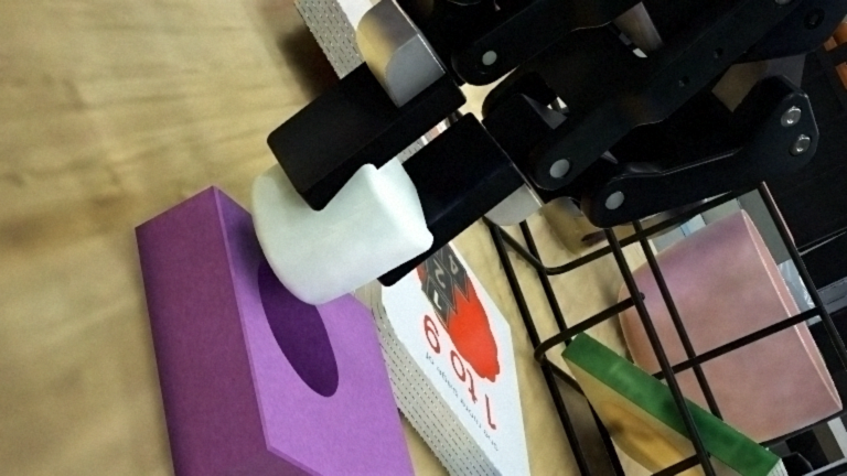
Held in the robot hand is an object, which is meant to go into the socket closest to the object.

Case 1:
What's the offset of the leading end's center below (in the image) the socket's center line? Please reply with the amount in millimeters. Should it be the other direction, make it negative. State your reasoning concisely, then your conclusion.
Leading end at (280, 246), socket at (298, 327)
Gap along the axis ≈ 6.1 mm
Pushed straight in, it lands at (255, 258)
Its miss has a component of 80.1 px toward the top of the picture
Scale that way ≈ 4.74 px/mm
Offset = 80.1 / 4.74 = 16.9 mm
Answer: -16.9
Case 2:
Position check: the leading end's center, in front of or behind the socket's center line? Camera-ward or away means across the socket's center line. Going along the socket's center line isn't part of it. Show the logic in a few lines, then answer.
Leading end at (280, 246), socket at (298, 327)
Gap along the axis ≈ 6.1 mm
Pushed straight in, it lands at (255, 258)
Its miss has a component of 6.8 px toward the viewer
Scale that way ≈ 1.7 px/mm
Offset = 6.8 / 1.7 = 4.0 mm
Answer: In front
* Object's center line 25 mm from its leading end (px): (383, 192)
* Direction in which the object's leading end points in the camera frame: [-0.87, 0.44, 0.24]
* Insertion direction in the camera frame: [-0.86, 0.44, 0.25]
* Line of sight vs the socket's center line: 69 degrees
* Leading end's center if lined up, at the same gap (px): (322, 314)
